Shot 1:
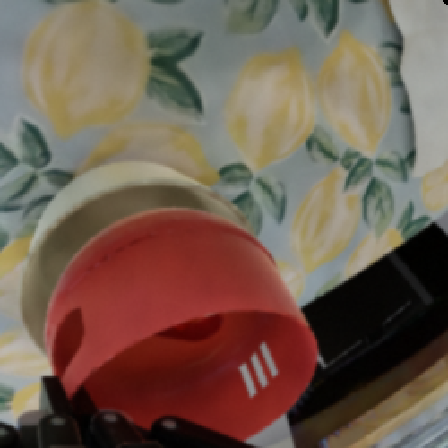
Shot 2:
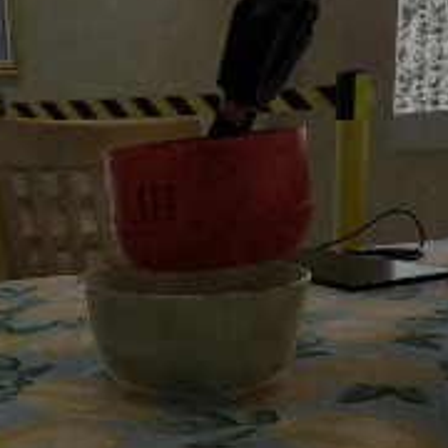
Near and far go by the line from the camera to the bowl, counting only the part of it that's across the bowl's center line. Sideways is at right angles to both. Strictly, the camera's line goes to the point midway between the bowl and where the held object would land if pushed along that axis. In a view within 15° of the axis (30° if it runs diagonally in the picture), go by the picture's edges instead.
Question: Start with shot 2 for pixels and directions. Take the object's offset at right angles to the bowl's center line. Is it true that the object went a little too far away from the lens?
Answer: No
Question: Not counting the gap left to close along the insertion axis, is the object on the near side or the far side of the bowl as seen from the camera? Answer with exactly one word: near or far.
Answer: near
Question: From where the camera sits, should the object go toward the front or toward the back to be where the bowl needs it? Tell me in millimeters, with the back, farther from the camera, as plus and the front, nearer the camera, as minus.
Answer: +2 mm
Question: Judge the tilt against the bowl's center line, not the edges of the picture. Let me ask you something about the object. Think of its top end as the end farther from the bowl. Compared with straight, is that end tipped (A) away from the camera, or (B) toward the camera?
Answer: B
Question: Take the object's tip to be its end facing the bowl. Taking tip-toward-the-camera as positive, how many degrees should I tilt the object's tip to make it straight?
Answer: 1.7 degrees
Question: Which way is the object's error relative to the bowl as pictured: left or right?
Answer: Right
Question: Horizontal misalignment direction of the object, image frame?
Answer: right
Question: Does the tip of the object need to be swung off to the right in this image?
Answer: No.
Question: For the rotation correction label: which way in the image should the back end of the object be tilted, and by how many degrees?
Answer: Right, 4.6°
